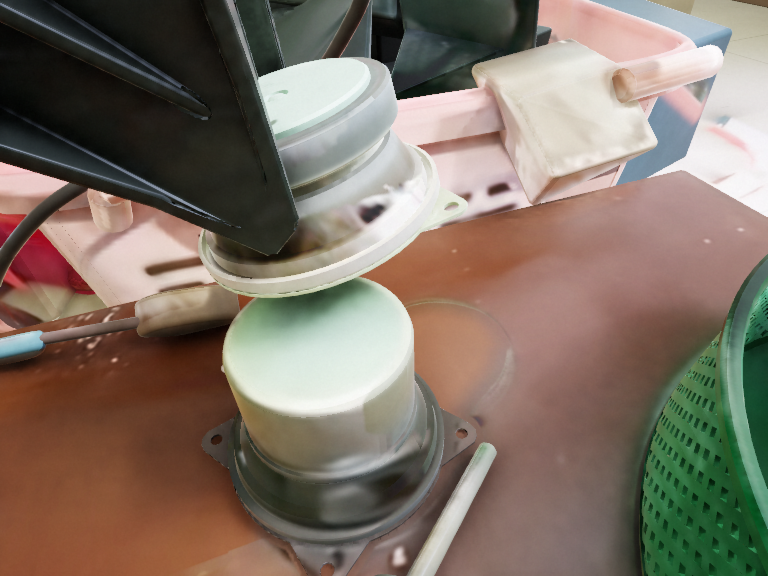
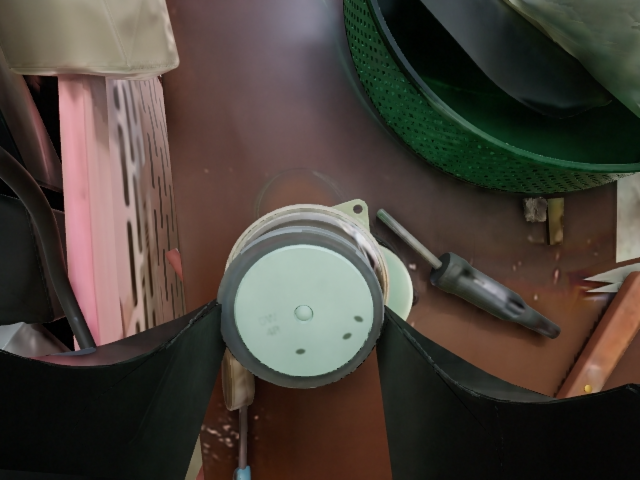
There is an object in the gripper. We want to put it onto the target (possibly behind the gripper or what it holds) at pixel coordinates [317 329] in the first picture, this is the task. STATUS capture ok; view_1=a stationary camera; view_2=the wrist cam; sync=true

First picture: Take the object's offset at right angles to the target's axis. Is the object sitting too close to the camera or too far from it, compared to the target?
Too far
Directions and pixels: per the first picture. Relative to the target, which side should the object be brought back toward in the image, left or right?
Left
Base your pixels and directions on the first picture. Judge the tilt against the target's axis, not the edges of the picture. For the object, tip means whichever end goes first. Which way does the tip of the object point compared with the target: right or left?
Right
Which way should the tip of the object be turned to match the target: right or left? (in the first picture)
Left
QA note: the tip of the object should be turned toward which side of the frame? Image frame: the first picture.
Left
